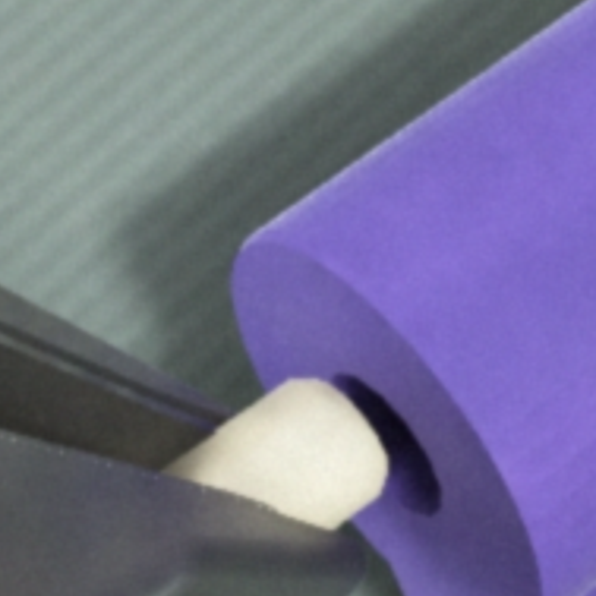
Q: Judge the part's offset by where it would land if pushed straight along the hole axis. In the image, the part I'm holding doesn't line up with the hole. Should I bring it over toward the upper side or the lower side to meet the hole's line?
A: lower
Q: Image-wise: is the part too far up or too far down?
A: Too far up
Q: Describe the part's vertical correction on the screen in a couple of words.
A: Move it down
